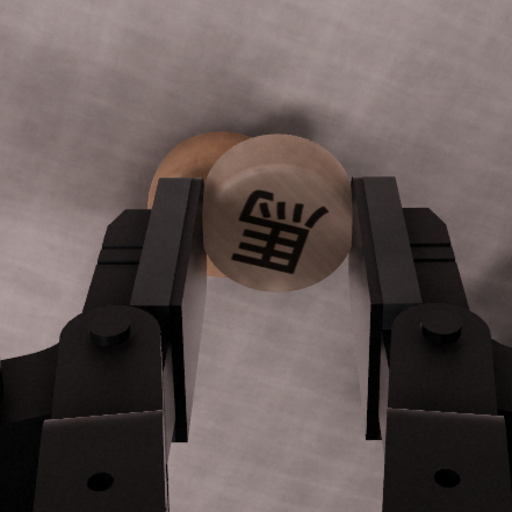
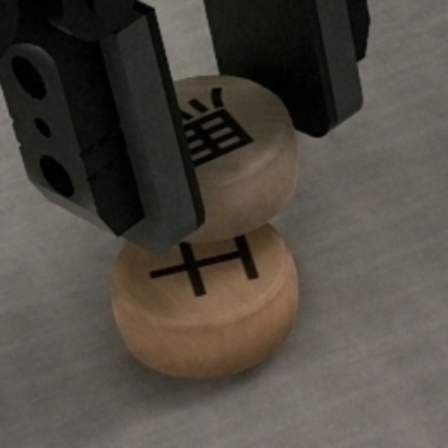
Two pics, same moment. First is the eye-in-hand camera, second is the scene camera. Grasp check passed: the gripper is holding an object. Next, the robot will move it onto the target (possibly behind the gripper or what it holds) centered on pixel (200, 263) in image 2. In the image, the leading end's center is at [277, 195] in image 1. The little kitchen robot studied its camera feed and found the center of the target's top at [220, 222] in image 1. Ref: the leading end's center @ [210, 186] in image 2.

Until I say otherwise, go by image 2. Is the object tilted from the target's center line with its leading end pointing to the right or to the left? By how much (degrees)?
right, 0.7°
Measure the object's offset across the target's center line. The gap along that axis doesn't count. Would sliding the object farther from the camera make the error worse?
Yes
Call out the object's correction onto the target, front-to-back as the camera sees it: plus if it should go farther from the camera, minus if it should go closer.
-12 mm
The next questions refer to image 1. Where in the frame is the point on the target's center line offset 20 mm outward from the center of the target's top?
[214, 298]
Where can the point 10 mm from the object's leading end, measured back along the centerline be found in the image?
[277, 230]
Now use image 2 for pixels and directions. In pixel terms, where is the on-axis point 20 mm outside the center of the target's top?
[180, 150]
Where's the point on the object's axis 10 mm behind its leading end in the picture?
[200, 130]
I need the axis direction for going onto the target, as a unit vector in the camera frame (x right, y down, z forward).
[0.10, 0.76, 0.65]
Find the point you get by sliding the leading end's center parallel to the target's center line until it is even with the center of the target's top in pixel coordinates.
[213, 203]
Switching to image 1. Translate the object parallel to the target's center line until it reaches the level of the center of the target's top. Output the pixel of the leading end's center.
[277, 185]
